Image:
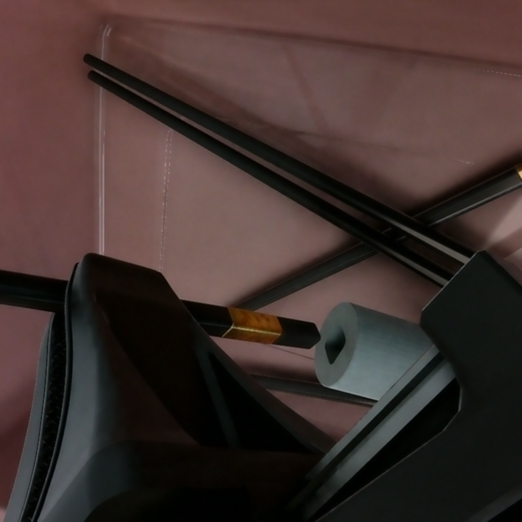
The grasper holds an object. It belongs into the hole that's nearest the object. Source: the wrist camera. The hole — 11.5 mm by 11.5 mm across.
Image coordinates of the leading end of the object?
[311, 336]

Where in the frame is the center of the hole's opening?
[334, 343]

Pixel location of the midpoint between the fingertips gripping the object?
[100, 291]

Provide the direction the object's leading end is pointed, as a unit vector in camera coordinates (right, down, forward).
[0.72, 0.19, 0.67]

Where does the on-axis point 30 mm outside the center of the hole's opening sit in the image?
[251, 319]

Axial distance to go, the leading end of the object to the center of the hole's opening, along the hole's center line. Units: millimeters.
10.0 mm

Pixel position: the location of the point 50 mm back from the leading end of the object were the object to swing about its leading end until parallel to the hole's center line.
[161, 293]

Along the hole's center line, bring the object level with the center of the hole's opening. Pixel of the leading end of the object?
[339, 343]

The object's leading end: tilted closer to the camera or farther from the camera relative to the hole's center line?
Farther

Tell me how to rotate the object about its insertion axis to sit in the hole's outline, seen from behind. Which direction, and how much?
Counterclockwise, 10 degrees

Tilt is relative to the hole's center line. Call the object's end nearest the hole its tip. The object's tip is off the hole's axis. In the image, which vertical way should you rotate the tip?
Down

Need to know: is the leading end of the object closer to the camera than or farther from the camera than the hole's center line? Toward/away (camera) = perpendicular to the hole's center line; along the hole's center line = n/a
Closer

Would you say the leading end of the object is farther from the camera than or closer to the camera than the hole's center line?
Closer

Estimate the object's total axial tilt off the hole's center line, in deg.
25°
